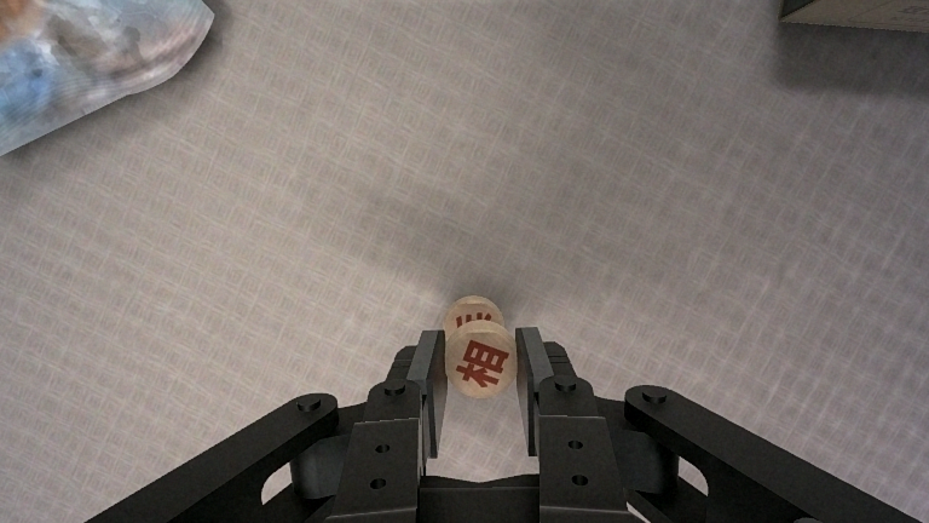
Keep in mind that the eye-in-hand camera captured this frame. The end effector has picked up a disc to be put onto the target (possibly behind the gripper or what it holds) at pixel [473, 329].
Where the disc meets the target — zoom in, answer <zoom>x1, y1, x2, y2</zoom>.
<zoom>420, 280, 560, 420</zoom>
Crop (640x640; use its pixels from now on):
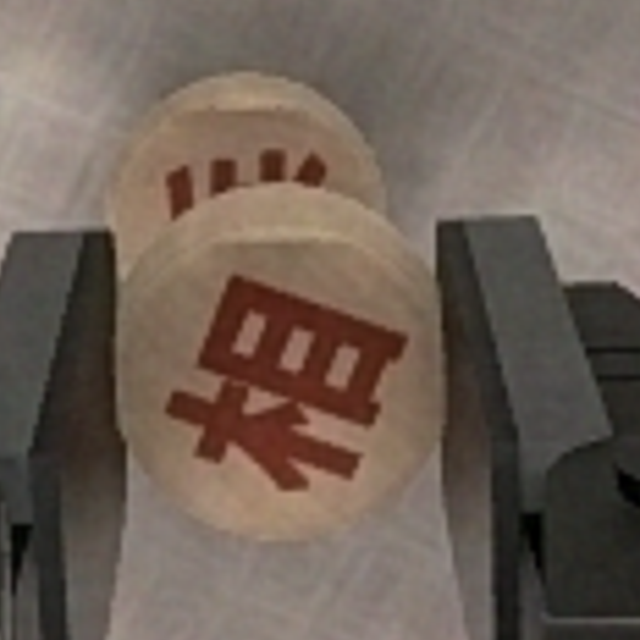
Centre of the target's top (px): (245, 229)
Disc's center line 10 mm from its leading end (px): (281, 386)
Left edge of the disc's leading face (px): (120, 327)
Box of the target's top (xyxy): [111, 96, 379, 360]
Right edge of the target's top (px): (381, 229)
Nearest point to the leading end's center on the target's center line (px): (247, 329)
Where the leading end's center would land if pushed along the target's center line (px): (274, 229)
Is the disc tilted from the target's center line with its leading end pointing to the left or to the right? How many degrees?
Right, 0.7°
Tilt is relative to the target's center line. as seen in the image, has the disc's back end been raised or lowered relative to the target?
it's been lowered.
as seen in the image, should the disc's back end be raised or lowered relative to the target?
it should be raised.
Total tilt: 5.9°
